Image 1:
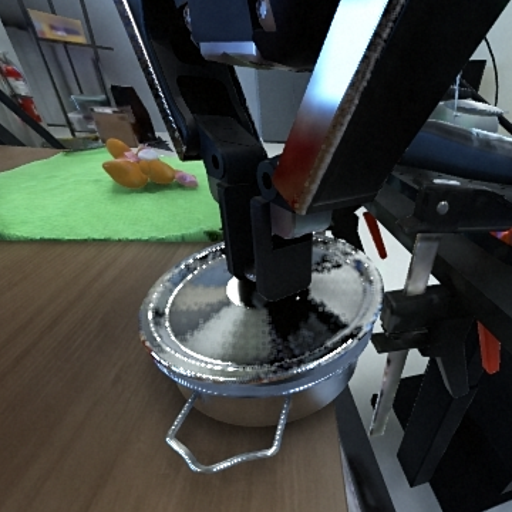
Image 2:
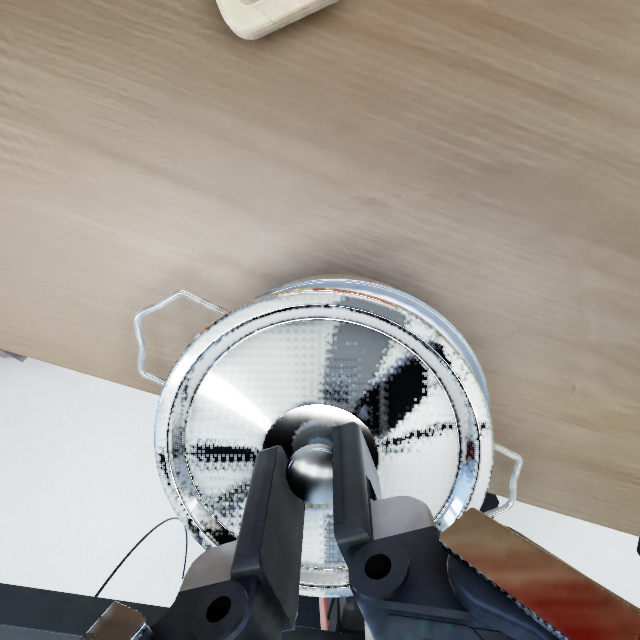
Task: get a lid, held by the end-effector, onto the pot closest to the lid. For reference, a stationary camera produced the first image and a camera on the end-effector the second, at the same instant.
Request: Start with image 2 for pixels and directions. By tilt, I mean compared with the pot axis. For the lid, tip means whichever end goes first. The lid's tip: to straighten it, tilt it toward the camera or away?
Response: Toward, by 6°.
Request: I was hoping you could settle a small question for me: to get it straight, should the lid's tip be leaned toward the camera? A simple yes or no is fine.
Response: Yes
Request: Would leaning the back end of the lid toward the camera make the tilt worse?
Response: Yes
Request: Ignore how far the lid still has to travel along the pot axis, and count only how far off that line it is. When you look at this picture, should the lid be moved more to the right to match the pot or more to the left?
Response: right
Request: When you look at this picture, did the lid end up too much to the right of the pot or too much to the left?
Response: left
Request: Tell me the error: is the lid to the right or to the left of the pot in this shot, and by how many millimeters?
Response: To the left, 4.1 millimeters
